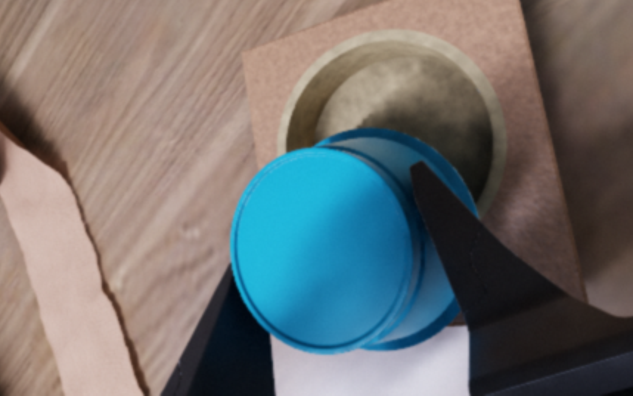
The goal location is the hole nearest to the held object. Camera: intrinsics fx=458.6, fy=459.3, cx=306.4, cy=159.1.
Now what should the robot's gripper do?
Move the held object 31.9 mm toward the top of the picture and 3.1 mm to the near side. Then slide it straight in.
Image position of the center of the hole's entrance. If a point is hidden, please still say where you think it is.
x=378, y=146
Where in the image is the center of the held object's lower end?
x=367, y=236
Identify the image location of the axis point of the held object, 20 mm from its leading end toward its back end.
x=344, y=241
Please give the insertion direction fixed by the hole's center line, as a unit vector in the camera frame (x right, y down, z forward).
[0.44, 0.05, 0.90]
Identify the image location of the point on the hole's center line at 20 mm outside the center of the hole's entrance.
x=360, y=142
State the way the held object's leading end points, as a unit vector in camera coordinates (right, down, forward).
[0.47, 0.07, 0.88]
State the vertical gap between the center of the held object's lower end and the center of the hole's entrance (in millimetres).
9.3
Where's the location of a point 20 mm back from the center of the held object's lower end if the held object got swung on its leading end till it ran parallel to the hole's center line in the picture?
x=346, y=242
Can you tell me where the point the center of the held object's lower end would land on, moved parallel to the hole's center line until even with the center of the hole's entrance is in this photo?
x=375, y=233
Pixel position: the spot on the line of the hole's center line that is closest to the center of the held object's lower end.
x=370, y=144
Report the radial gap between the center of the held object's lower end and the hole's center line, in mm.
32.1
